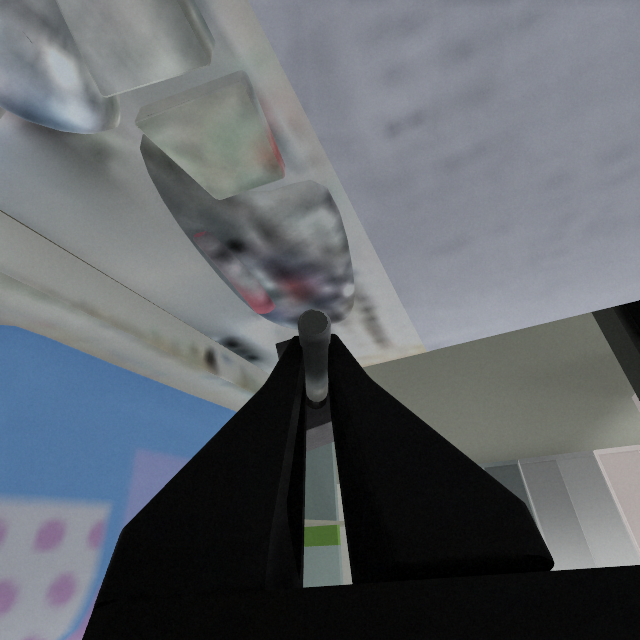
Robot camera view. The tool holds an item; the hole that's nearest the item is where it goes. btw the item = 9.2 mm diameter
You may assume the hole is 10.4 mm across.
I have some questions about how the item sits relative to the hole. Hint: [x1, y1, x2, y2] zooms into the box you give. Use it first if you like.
[260, 340, 370, 450]
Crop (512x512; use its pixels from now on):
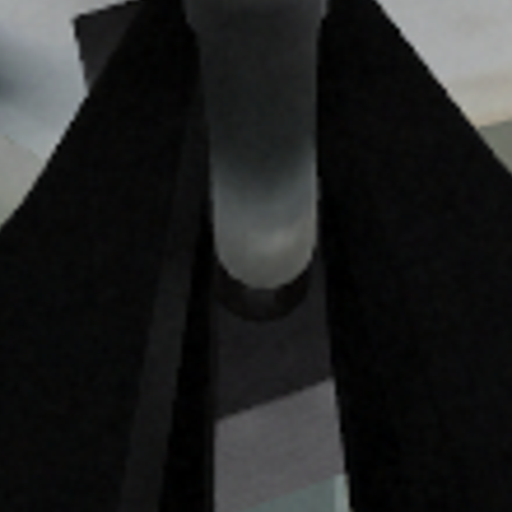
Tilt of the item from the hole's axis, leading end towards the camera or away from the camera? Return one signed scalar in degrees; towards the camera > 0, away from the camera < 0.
-4
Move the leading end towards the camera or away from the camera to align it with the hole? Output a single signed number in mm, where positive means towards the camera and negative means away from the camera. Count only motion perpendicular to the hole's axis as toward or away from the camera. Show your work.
Leading end at [265, 242], hole at [261, 272]
Gap along the axis ≈ 15.3 mm
Pushed straight in, it lands at [265, 296]
Its miss has a component of 24.0 px towards the camera
Scale that way ≈ 9.62 px/mm
Offset = 24.0 / 9.62 = 2.5 mm
So: -2.5
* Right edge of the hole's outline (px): [312, 272]
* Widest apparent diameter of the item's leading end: 99 px
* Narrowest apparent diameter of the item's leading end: 95 px
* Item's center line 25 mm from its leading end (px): [261, 151]
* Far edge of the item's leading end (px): [264, 194]
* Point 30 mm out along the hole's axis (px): [260, 153]
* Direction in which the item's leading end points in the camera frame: [0.00, 0.47, 0.88]
